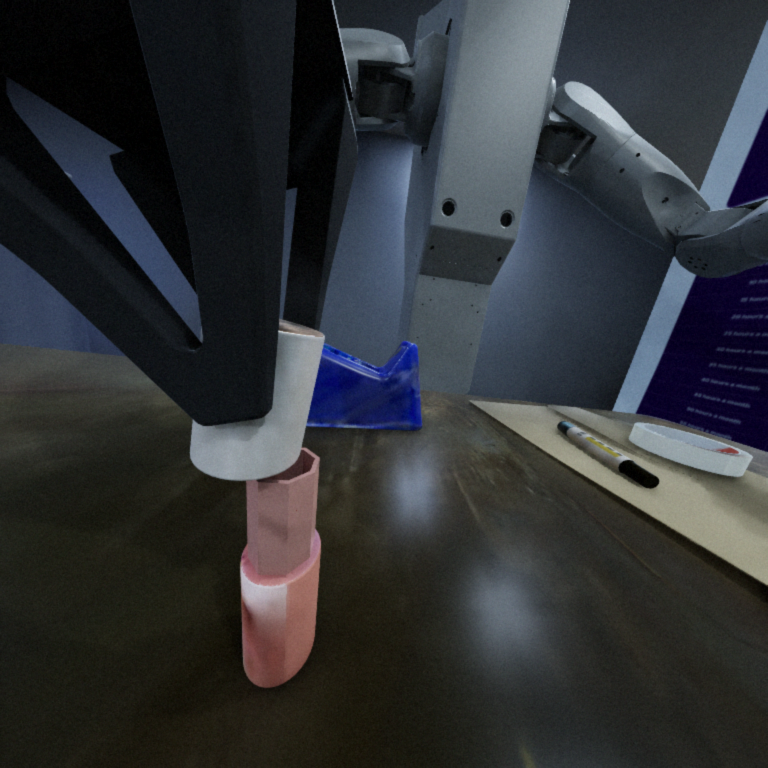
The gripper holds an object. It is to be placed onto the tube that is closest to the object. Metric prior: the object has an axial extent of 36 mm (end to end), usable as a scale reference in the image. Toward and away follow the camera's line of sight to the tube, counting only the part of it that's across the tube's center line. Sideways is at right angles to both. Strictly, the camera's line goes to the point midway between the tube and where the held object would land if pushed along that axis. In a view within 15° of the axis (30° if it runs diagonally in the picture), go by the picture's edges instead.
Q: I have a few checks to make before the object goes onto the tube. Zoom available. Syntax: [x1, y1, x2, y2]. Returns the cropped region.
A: [120, 360, 380, 620]
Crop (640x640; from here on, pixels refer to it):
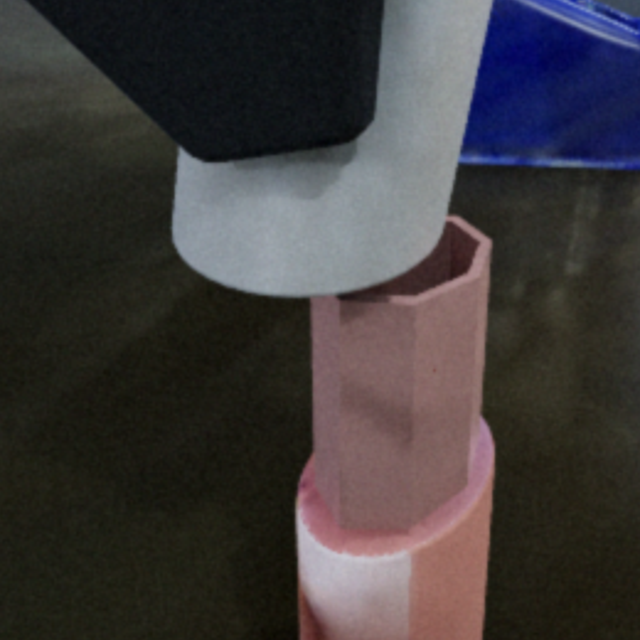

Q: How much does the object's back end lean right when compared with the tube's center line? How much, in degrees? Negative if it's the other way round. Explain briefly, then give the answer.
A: Leading end at x=321, y=221
10 mm back along its center line: x=334, y=141
If it were straight, that would be at x=320, y=138
The difference has a component of 14.4 px right
At about 10.6 px/mm, that's 14.4 / 10.6 = 1.4 mm
Its back end leans asin(1.4 / 10) = 8° that way, so its leading end points left
=> 8

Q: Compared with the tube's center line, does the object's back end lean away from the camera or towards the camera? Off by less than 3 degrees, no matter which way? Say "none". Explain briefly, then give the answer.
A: Leading end at x=321, y=221
10 mm back along its center line: x=334, y=141
If it were straight, that would be at x=320, y=138
The difference has a component of 2.5 px towards the camera
At about 3.59 px/mm, that's 2.5 / 3.59 = 0.7 mm
Its back end leans asin(0.7 / 10) = 4° that way, so its leading end points away from the camera
=> towards

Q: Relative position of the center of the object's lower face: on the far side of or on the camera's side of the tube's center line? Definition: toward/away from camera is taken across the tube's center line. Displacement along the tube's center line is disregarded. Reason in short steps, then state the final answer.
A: Leading end at x=321, y=221, tube at x=407, y=252
Gap along the axis ≈ 6.9 mm
Pushed straight on, it lands at x=322, y=276
Its miss has a component of 12.0 px towards the camera
Scale that way ≈ 4.73 px/mm
Offset = 12.0 / 4.73 = 2.5 mm
=> camera's side

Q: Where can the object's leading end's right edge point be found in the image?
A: x=442, y=222

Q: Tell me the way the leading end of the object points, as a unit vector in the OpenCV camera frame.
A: [-0.27, 0.93, 0.23]

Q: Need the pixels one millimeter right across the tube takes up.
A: 8.7

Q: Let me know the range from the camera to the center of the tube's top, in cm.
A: 8.3 cm

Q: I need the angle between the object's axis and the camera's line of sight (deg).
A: 57 degrees
